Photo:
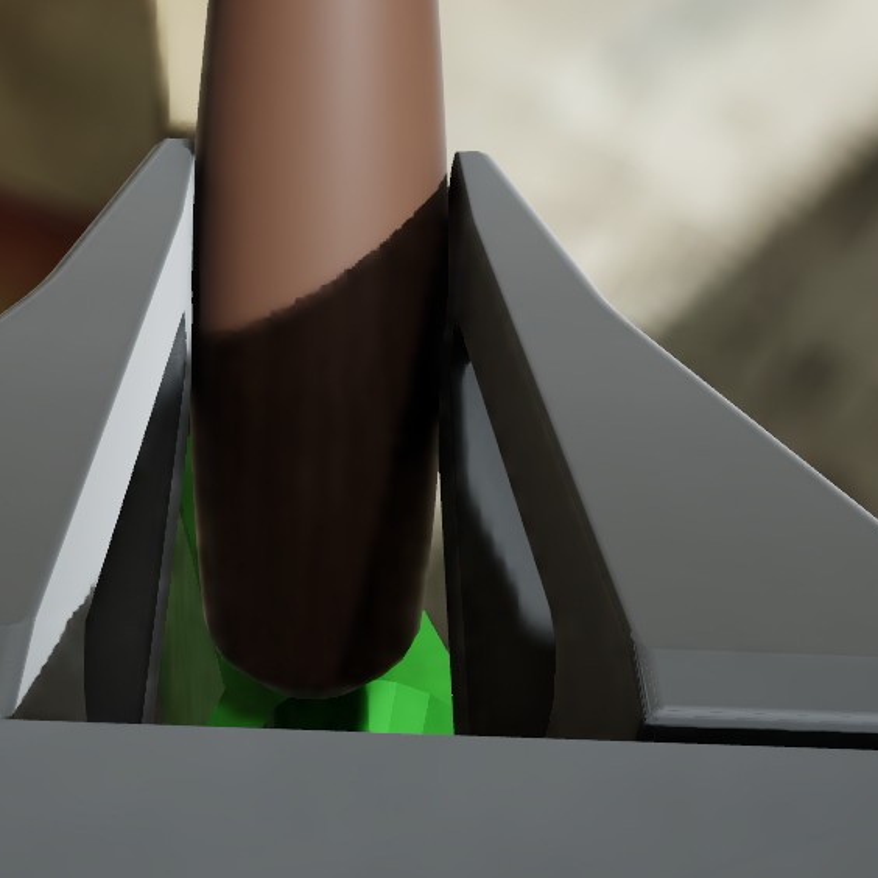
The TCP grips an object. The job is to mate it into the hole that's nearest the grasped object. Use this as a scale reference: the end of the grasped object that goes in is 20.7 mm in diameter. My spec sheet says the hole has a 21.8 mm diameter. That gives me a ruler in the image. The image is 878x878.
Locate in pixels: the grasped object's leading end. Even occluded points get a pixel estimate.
(311, 658)

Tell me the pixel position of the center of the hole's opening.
(376, 755)

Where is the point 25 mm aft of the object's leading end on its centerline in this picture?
(316, 428)

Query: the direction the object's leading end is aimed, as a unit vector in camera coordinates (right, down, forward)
[-0.02, 0.88, 0.47]

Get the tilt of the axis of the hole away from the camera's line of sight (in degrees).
49°

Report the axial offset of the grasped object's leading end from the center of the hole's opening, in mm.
7.2 mm

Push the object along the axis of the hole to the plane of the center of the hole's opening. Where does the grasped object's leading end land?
(303, 718)

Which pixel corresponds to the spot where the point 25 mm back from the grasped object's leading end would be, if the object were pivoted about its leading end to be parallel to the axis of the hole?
(345, 433)

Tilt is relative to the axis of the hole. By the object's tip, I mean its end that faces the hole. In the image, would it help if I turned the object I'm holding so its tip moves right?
No

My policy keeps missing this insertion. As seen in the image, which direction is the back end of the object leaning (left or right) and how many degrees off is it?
Left, 6 degrees

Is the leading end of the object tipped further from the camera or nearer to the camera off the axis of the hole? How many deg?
Nearer, 1°

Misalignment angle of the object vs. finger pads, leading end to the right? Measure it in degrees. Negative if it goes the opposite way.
2

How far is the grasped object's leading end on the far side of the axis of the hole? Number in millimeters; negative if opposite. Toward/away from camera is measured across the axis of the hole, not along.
3.4

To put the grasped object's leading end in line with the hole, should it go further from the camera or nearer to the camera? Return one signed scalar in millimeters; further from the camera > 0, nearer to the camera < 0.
-3.4

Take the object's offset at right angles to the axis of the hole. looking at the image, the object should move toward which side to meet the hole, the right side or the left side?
the right side

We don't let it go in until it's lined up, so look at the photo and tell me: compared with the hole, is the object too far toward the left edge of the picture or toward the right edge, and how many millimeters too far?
Toward the left edge, 7.4 mm
